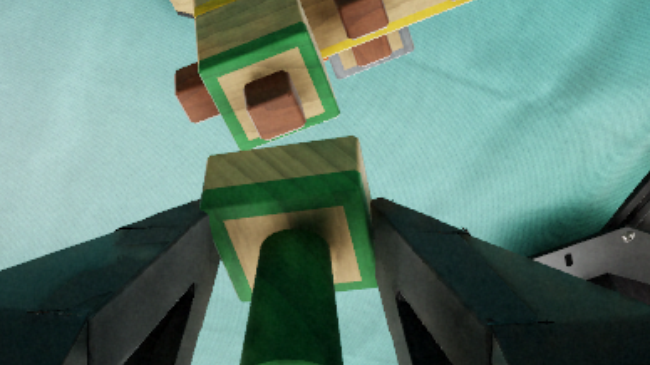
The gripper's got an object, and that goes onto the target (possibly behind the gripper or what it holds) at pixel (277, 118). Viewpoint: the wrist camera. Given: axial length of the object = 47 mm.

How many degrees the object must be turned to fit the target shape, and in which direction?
8° counterclockwise
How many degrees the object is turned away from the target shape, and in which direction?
8° clockwise
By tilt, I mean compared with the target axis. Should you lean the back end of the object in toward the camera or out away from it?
toward
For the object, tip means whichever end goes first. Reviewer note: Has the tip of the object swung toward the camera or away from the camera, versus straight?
The tip has swung 4° toward the camera.
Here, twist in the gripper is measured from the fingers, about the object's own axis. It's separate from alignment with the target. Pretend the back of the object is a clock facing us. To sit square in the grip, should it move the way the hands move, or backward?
It should move the way the hands move, 12°.
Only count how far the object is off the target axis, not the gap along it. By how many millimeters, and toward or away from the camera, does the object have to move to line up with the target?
10 mm away from the camera.
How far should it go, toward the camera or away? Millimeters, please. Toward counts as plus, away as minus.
-10 mm
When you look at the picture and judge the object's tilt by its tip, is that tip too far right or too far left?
The tip is too far right.
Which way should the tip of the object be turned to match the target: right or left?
Left
